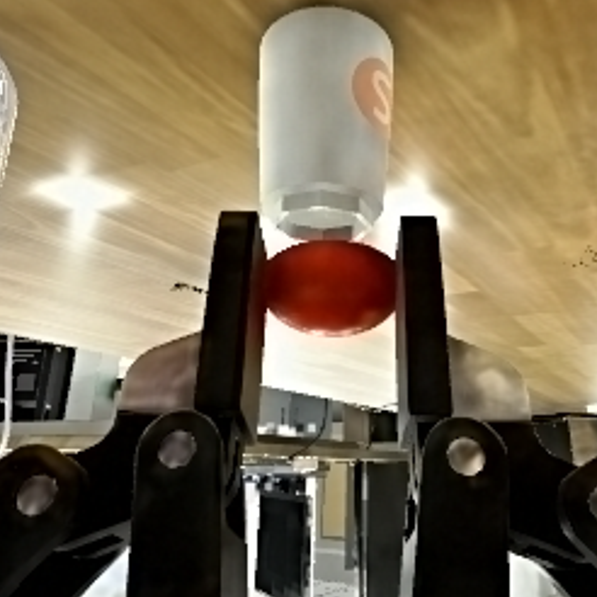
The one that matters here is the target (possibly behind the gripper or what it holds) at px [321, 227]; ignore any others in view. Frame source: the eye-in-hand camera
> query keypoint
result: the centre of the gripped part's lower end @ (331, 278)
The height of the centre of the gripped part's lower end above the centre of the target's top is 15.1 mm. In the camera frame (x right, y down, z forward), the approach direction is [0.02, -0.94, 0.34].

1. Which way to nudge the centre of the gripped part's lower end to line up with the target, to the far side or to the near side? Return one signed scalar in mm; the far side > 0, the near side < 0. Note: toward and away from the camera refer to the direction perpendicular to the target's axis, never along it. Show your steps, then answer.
Leading end at (331, 278), target at (321, 227)
Gap along the axis ≈ 15.1 mm
Pushed straight on, it lands at (333, 212)
Its miss has a component of 15.7 px to the near side
Scale that way ≈ 1.74 px/mm
Offset = 15.7 / 1.74 = 9.0 mm
Answer: 9.0

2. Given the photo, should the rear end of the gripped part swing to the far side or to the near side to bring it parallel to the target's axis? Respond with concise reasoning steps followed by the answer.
If it were straight, the gripped part would be seen about 73° from end-on
It's seen about 58° from end-on
Its rear end leans 73 - 58 = 15° to the near side, so its leading end points to the far side
Answer: Far side

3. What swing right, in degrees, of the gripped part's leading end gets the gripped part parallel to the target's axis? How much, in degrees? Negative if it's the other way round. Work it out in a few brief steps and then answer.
Leading end at (331, 278)
10 mm back along its center line: (330, 321)
If it were straight, that would be at (330, 325)
The difference has a component of 0.1 px left
At about 4.98 px/mm, that's 0.1 / 4.98 = 0.0 mm
Its rear end leans asin(0.0 / 10) = 0° that way
Answer: 0
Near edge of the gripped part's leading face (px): (333, 237)
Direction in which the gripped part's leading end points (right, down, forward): [0.01, -0.83, 0.56]
